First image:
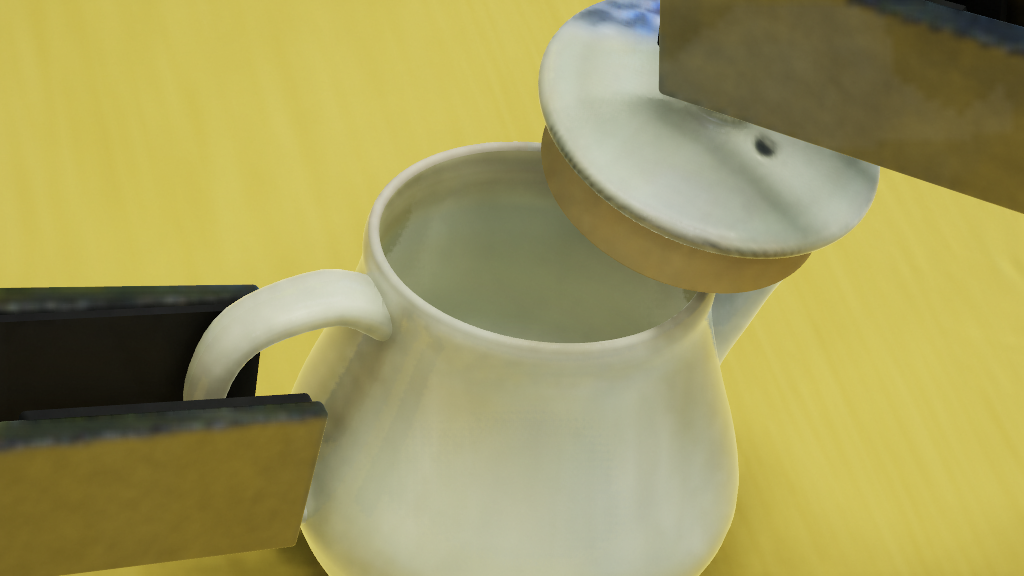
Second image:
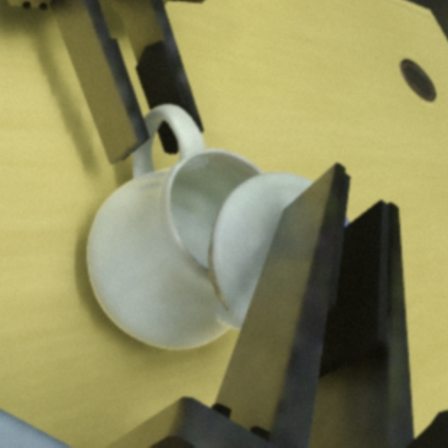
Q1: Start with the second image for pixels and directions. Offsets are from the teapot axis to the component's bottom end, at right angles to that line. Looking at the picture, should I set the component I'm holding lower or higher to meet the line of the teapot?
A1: higher
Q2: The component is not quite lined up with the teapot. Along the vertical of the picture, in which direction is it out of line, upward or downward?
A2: Downward
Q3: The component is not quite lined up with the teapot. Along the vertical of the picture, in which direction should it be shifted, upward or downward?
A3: Upward
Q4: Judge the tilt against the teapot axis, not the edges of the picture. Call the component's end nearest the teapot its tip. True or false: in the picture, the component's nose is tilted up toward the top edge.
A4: True
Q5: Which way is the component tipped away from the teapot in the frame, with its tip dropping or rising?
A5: rising
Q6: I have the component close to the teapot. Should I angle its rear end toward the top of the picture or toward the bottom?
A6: Top
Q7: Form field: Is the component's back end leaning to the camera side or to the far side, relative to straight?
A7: The back end leans 13° to the camera side.
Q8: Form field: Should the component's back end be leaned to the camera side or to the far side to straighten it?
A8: The back end should be leaned 13° to the far side.
